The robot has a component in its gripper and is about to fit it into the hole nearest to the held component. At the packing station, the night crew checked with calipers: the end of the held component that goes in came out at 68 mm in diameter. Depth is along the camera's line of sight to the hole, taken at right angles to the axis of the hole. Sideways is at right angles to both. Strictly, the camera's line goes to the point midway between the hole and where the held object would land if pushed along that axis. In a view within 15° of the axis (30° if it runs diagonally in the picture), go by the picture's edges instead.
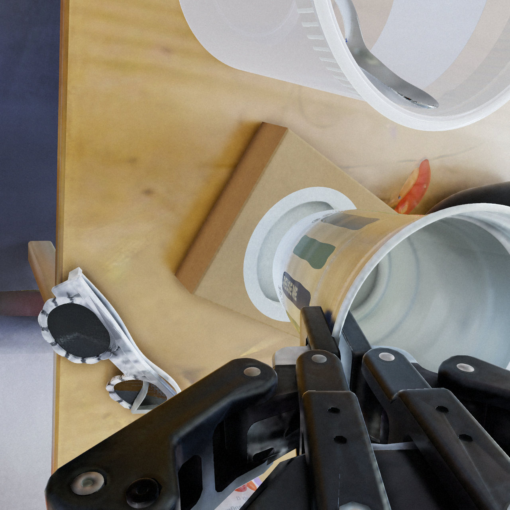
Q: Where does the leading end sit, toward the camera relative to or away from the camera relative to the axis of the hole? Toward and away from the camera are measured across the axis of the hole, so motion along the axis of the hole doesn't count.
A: Toward

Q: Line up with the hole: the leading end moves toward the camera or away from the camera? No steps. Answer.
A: Away

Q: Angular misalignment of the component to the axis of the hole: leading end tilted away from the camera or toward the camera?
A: Away

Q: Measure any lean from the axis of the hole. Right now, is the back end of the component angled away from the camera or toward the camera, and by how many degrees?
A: Toward the camera, 18 degrees

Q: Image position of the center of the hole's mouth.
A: (307, 257)

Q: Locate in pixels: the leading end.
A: (326, 267)

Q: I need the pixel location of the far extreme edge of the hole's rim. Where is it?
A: (342, 278)

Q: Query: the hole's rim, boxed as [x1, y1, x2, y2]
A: [256, 200, 353, 309]

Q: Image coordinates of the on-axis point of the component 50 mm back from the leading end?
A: (366, 290)

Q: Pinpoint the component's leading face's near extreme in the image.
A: (280, 238)

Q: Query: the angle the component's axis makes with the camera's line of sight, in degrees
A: 25°

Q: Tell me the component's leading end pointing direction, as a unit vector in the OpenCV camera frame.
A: [-0.23, -0.20, 0.95]

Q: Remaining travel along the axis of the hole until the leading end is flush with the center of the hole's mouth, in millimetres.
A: 23.1 mm

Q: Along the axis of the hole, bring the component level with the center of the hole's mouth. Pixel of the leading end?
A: (304, 253)

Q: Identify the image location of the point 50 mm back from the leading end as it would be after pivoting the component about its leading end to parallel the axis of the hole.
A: (387, 304)
